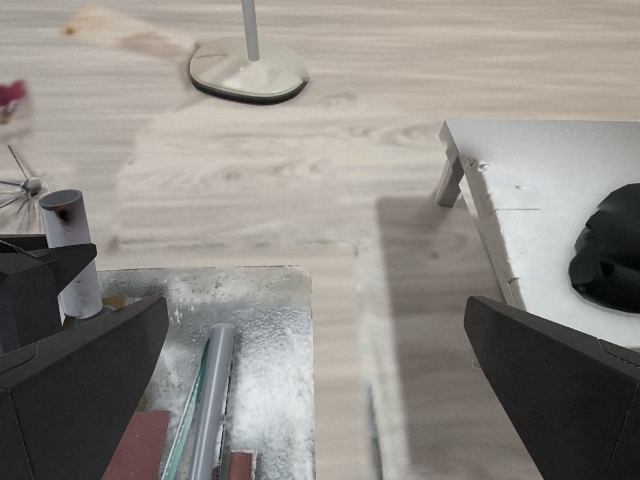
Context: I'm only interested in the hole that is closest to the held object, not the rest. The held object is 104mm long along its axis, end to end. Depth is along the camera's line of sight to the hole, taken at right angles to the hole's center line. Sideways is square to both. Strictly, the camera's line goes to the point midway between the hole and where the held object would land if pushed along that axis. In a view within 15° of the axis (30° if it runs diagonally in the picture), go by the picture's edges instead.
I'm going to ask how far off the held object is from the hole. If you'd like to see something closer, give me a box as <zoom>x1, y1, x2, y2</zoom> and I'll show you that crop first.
<zoom>0, 180, 190, 370</zoom>
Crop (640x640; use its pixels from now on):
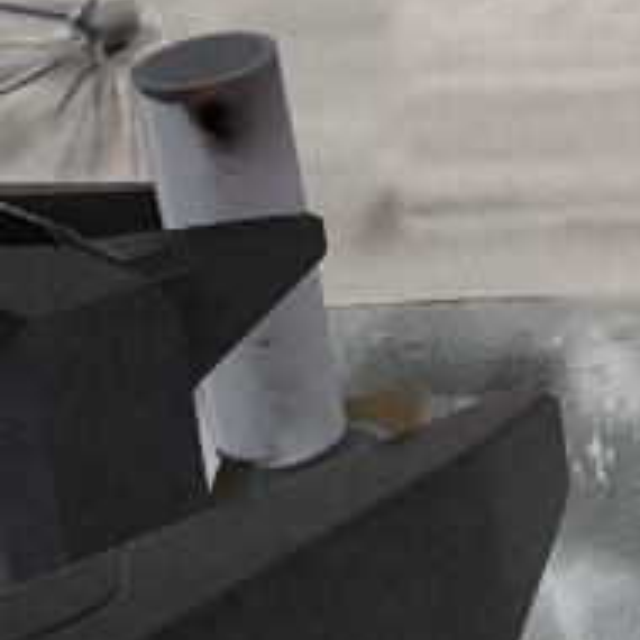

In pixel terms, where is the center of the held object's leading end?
[281, 436]

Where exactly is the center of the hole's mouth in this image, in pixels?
[317, 462]

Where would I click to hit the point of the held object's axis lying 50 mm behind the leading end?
[245, 261]

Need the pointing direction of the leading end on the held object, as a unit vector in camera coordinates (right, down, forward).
[-0.07, 0.92, 0.38]

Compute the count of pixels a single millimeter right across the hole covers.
4.7

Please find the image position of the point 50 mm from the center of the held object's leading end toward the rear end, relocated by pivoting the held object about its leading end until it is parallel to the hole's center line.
[246, 260]

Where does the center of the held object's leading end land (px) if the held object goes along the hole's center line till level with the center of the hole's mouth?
[282, 440]

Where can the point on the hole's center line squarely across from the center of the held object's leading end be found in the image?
[316, 458]

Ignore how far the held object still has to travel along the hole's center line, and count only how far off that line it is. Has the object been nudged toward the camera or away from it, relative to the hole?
Away from it

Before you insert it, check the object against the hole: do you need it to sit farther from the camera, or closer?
Closer

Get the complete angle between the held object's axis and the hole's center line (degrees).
1°
